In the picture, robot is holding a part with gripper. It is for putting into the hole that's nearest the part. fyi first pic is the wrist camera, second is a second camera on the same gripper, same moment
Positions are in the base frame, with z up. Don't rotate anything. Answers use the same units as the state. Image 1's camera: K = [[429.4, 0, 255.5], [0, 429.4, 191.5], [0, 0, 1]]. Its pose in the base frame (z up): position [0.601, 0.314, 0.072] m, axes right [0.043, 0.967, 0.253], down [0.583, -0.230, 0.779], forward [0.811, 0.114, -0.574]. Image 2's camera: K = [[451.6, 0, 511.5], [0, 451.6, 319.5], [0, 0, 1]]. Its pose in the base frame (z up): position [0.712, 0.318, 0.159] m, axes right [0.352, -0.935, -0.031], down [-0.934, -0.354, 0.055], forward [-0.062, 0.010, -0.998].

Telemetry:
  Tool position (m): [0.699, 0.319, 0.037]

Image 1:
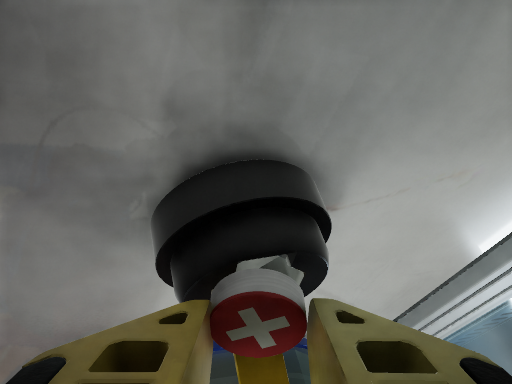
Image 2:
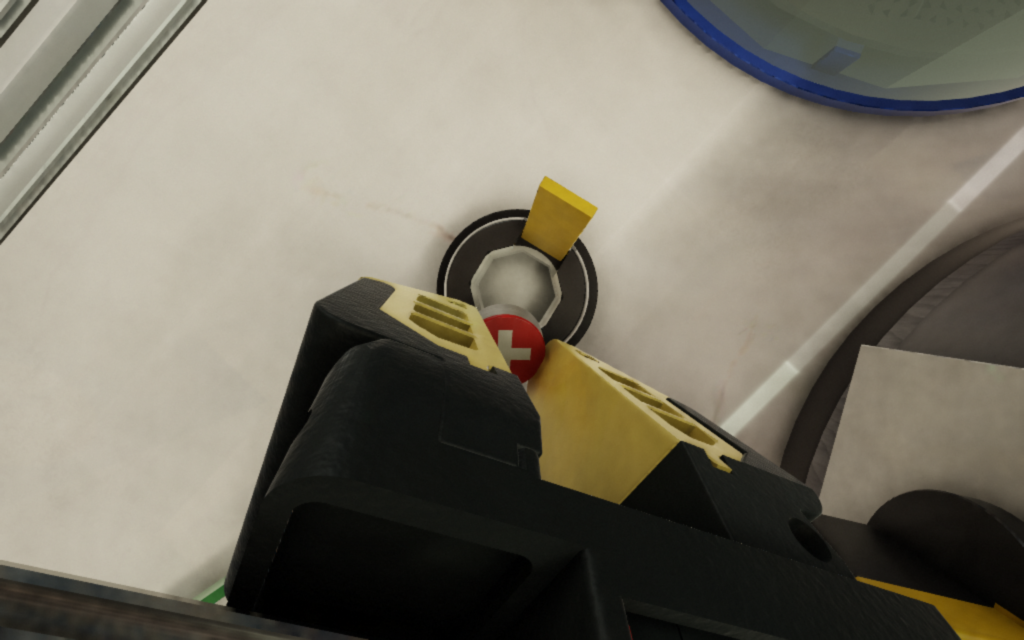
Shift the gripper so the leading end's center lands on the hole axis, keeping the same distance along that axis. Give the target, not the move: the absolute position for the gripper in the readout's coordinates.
[0.711, 0.321, 0.037]
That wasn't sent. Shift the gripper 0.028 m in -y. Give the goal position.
[0.699, 0.291, 0.037]
